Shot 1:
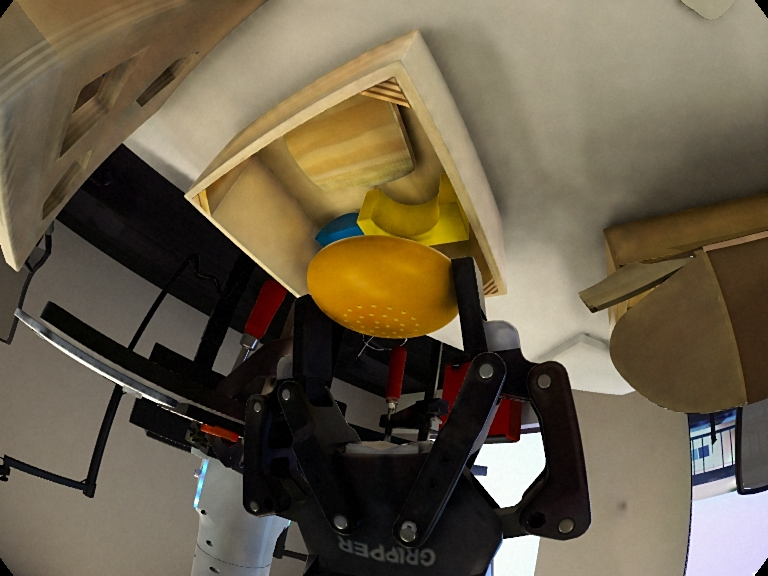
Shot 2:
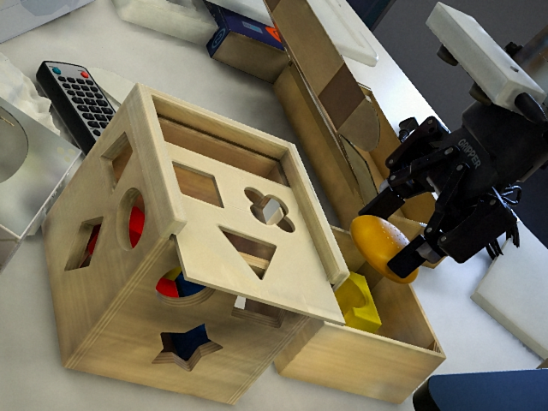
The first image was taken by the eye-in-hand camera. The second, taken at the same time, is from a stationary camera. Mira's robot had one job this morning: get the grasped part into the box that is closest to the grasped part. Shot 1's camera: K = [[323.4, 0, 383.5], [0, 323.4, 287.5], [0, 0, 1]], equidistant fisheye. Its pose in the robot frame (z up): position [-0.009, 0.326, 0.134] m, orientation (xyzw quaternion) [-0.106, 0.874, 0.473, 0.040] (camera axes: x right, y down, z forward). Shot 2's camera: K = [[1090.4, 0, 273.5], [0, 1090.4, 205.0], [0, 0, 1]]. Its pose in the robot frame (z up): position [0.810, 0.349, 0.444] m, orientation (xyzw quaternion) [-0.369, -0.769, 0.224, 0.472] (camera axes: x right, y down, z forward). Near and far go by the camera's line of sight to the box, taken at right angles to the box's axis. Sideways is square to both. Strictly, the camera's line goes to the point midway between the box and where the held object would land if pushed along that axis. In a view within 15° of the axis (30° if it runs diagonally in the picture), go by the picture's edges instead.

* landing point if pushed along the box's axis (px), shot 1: (393, 251)
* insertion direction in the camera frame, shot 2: [-0.56, 0.69, 0.45]
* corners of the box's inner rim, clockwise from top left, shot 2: (284, 211), (391, 248), (441, 353), (327, 321)
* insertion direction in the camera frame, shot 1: [0.17, -0.82, 0.55]
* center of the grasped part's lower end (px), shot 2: (380, 253)
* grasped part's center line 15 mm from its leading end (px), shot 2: (392, 241)
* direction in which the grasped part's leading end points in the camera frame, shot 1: [0.13, -0.86, 0.49]
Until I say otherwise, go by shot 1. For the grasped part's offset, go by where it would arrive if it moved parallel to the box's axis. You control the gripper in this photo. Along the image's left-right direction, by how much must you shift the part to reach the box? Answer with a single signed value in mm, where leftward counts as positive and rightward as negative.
+24.6 mm
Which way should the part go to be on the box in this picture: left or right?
left
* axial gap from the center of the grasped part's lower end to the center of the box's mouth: 18.6 mm
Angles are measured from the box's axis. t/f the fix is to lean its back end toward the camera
true
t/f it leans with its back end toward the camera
false
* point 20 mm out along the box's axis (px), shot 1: (333, 274)
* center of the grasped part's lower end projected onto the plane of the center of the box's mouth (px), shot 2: (366, 268)
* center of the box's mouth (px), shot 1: (344, 242)
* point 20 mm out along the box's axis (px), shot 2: (376, 265)
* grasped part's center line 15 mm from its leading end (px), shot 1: (382, 311)
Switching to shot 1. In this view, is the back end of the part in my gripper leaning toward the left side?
No
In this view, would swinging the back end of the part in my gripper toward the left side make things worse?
No
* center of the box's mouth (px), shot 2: (362, 281)
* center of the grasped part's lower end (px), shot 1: (387, 281)
